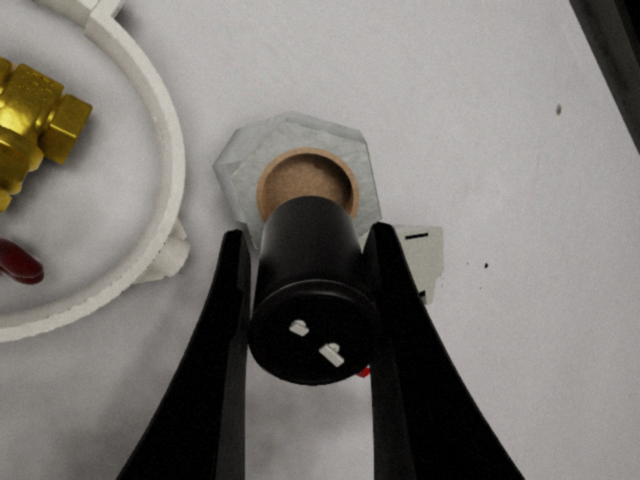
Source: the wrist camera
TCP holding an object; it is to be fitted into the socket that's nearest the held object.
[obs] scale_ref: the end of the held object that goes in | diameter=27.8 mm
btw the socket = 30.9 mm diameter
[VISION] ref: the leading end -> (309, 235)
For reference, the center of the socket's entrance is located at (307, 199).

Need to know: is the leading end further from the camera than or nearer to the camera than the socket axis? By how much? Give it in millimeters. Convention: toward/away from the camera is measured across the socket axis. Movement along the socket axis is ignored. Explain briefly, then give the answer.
Leading end at (309, 235), socket at (307, 199)
Gap along the axis ≈ 18.5 mm
Pushed straight in, it lands at (310, 214)
Its miss has a component of 14.9 px further from the camera
Scale that way ≈ 2.78 px/mm
Offset = 14.9 / 2.78 = 5.4 mm
Answer: 5.4 mm further
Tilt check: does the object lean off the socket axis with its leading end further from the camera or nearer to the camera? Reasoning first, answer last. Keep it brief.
If it were straight, the object would be seen about 23° from end-on
It's seen about 31° from end-on
Its tail end leans 31 - 23 = 8° further from the camera, so its leading end points nearer to the camera
Answer: nearer
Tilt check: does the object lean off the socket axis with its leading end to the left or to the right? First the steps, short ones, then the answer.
Leading end at (309, 235)
30 mm back along its center line: (313, 299)
If it were straight, that would be at (306, 286)
The difference has a component of 8.0 px to the right
At about 4.23 px/mm, that's 8.0 / 4.23 = 1.9 mm
Its tail end leans asin(1.9 / 30) = 4° that way, so its leading end points to the left
Answer: left
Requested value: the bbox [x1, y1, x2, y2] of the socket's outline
[262, 153, 353, 240]
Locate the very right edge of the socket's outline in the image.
(353, 202)
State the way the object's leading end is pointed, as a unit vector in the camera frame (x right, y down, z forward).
[-0.05, -0.52, 0.85]
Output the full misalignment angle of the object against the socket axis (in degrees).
8
